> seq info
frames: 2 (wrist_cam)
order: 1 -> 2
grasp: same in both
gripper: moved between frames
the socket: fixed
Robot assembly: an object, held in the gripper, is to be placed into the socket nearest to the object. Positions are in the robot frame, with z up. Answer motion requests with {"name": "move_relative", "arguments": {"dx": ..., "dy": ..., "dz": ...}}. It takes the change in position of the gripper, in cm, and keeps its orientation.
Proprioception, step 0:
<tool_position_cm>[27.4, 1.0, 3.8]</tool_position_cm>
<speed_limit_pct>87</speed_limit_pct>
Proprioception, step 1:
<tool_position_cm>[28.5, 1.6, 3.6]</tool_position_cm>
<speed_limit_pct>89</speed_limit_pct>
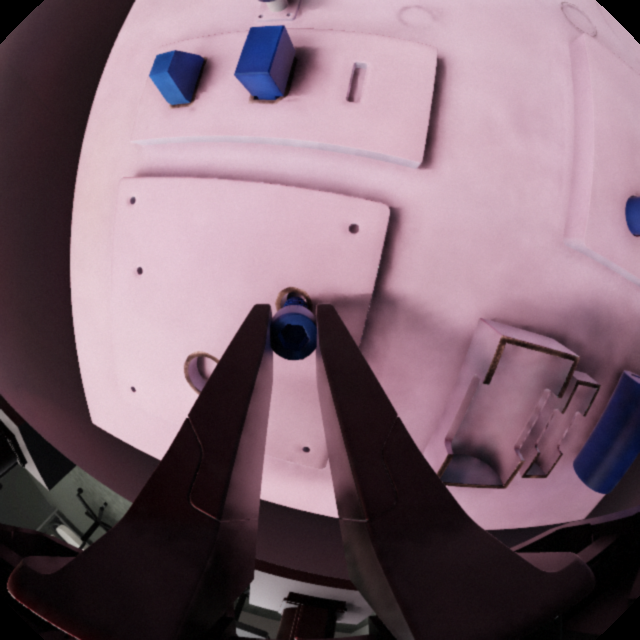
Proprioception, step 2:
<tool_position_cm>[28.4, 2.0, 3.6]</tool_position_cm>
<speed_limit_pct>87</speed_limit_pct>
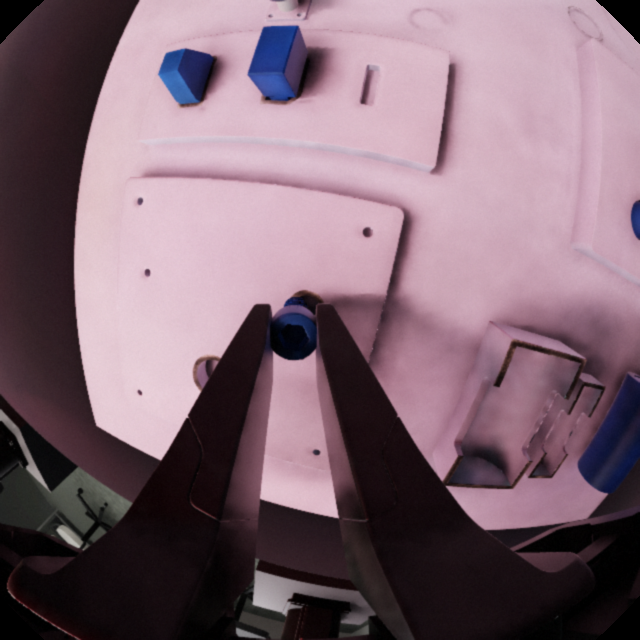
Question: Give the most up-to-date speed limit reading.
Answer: 87%
